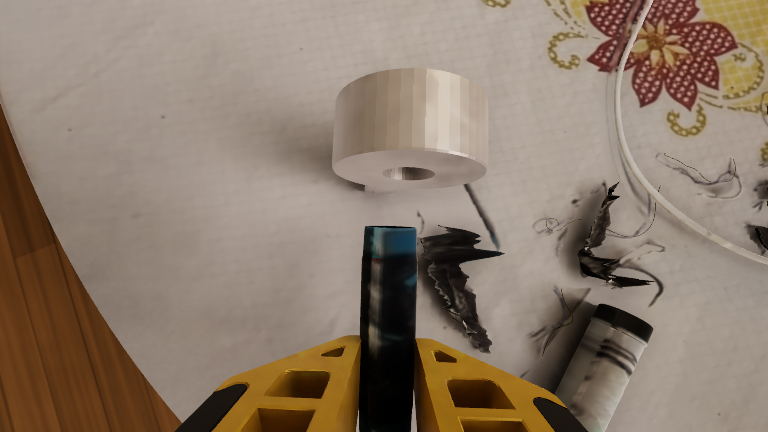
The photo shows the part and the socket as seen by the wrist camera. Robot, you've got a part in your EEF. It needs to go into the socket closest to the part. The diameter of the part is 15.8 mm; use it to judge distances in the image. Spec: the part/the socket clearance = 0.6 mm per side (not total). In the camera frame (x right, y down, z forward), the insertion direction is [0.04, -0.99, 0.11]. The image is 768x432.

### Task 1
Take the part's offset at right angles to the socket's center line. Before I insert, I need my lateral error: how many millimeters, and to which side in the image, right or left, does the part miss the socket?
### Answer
4.8 mm, left

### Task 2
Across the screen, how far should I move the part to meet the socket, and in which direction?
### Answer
4.8 mm to the right

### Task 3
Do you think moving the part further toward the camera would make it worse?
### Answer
Yes

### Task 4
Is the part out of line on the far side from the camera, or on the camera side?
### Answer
On the camera side, 10.5 mm.

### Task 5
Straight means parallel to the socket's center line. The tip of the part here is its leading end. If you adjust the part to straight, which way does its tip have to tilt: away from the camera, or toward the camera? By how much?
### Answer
Away from the camera, 7 degrees

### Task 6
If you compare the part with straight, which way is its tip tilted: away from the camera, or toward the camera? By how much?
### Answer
Toward the camera, 7 degrees

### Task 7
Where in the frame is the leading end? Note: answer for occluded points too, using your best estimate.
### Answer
(390, 226)

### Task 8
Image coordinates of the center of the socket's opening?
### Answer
(408, 174)

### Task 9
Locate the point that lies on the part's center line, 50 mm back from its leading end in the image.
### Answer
(385, 402)

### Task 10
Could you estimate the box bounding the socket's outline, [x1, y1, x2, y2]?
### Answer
[381, 167, 434, 180]

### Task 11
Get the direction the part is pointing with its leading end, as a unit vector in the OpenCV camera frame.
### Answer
[0.03, -1.00, -0.01]

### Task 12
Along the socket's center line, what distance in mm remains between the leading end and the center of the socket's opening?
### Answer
18.0 mm

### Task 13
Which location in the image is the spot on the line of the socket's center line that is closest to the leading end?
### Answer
(406, 230)

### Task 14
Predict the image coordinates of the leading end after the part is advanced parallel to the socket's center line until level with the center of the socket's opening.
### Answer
(392, 164)
